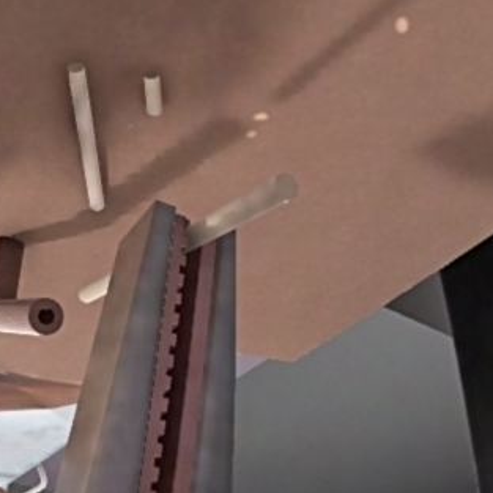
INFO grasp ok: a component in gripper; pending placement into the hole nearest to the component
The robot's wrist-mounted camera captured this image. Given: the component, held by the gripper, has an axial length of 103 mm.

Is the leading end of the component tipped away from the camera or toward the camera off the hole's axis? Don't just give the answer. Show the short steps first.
Leading end at (86, 294)
50 mm back along its center line: (154, 257)
If it were straight, that would be at (170, 290)
The difference has a component of 14.3 px toward the camera
At about 4.12 px/mm, that's 14.3 / 4.12 = 3.5 mm
Its back end leans asin(3.5 / 50) = 4° that way, so its leading end points away from the camera
Answer: away
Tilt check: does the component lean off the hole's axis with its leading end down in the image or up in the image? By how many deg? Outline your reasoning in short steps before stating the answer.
Leading end at (86, 294)
50 mm back along its center line: (154, 257)
If it were straight, that would be at (170, 290)
The difference has a component of 32.4 px up in the image
At about 4.64 px/mm, that's 32.4 / 4.64 = 7.0 mm
Its back end leans asin(7.0 / 50) = 8° that way, so its leading end points down in the image
Answer: down, 8°
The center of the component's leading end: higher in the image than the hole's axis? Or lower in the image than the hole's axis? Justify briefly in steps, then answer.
Leading end at (86, 294), hole at (46, 316)
Gap along the axis ≈ 12.8 mm
Pushed straight in, it lands at (70, 295)
Its miss has a component of 20.2 px up in the image
Scale that way ≈ 3.43 px/mm
Offset = 20.2 / 3.43 = 5.9 mm
Answer: higher
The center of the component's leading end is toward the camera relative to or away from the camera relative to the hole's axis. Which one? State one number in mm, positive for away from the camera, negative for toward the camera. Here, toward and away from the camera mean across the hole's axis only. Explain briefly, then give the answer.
Leading end at (86, 294), hole at (46, 316)
Gap along the axis ≈ 12.8 mm
Pushed straight in, it lands at (70, 295)
Its miss has a component of 24.5 px away from the camera
Scale that way ≈ 3.24 px/mm
Offset = 24.5 / 3.24 = 7.6 mm
Answer: 7.6
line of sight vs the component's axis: 19°
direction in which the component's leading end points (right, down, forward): [-0.33, 0.16, 0.93]
